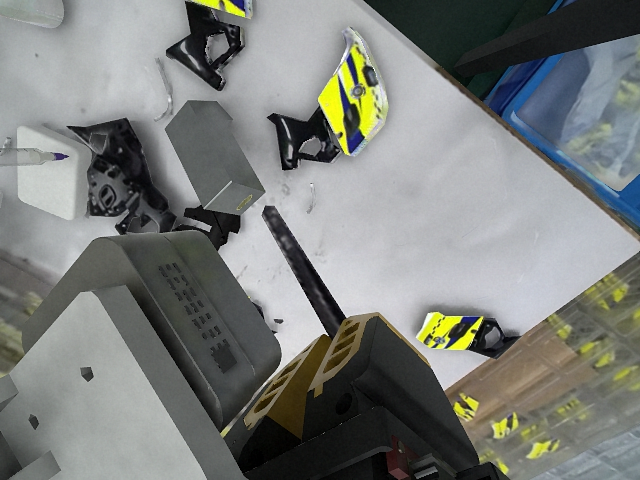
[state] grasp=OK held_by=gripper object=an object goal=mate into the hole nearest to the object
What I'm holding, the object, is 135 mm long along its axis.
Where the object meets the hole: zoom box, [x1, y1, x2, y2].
[220, 160, 350, 290]
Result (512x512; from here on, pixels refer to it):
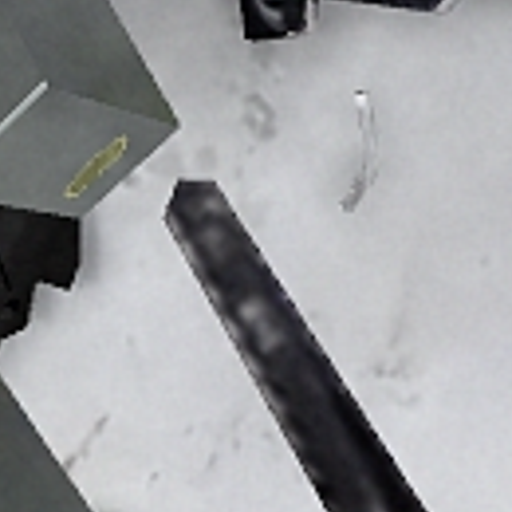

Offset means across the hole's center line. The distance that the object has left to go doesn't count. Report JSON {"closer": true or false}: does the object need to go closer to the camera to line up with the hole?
{"closer": false}

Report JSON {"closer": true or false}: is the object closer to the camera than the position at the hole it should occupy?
{"closer": true}
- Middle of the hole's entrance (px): (96, 166)
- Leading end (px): (176, 182)
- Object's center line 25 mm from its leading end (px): (255, 312)
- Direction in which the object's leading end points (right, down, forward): [-0.52, -0.81, 0.28]
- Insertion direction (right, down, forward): [-0.50, -0.82, 0.29]
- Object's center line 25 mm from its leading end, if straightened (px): (251, 314)
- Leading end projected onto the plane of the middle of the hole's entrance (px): (147, 132)
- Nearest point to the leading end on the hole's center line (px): (123, 216)
